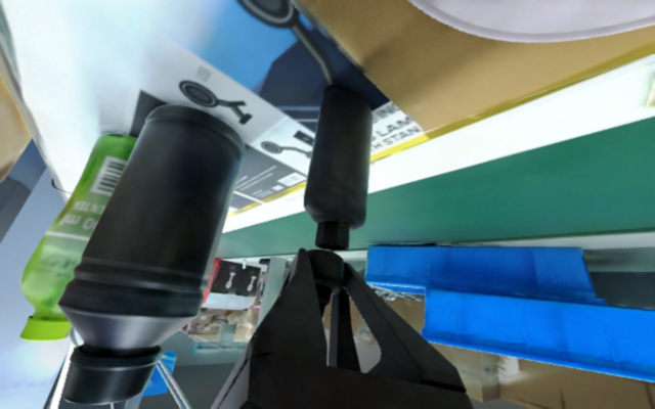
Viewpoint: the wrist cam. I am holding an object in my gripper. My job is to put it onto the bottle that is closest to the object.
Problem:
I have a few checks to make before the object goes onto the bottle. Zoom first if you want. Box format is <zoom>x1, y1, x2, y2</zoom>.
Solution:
<zoom>280, 210, 390, 320</zoom>
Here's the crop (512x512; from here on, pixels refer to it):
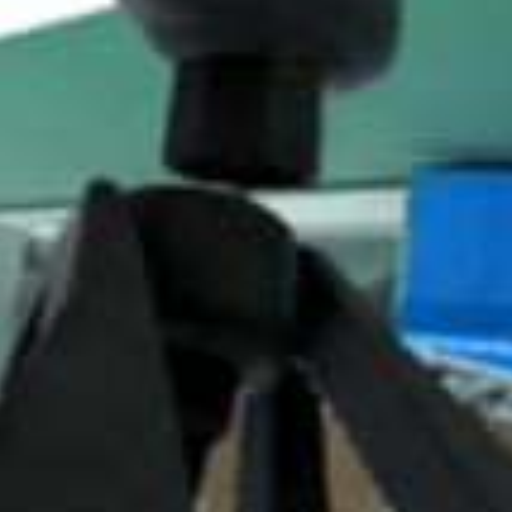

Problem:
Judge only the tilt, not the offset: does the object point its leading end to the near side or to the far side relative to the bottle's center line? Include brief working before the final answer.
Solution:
If it were straight, the object would be seen about 82° from end-on
It's seen about 62° from end-on
Its tail end leans 82 - 62 = 20° to the near side, so its leading end points to the far side
Answer: far side
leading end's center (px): (193, 235)
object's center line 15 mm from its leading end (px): (178, 349)
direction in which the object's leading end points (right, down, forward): [0.10, -0.75, 0.65]
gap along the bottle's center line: 8.4 mm
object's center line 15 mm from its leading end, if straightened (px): (176, 358)
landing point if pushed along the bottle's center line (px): (202, 170)
